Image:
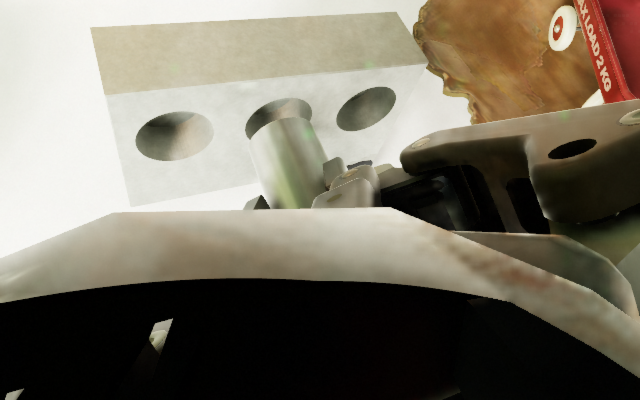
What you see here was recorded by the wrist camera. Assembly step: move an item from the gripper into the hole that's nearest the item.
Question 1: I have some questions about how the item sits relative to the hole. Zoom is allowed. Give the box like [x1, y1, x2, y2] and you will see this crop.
[170, 30, 380, 240]
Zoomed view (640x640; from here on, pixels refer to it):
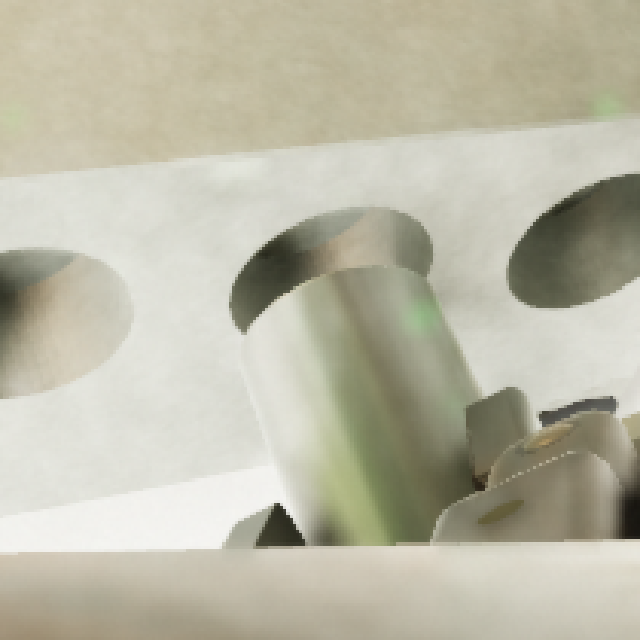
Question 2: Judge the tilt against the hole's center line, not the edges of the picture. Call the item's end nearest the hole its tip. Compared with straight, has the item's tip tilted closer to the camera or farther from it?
Closer to the camera.
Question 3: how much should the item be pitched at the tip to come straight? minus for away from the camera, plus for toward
-2°
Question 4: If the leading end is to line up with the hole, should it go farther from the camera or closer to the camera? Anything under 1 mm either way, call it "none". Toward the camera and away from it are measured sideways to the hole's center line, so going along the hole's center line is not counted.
Farther
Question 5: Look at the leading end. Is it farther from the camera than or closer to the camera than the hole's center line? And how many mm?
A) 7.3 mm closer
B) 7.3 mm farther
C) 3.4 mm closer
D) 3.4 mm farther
A
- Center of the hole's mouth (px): (332, 282)
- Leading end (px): (337, 330)
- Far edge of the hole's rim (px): (355, 337)
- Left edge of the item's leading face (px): (241, 370)
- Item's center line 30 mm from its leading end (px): (420, 530)
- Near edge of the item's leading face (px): (314, 275)
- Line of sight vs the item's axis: 58°
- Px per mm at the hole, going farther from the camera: 4.4
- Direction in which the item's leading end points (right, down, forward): [-0.36, -0.85, 0.39]
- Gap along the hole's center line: 12.3 mm
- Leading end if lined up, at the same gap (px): (362, 353)
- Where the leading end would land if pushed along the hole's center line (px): (307, 257)
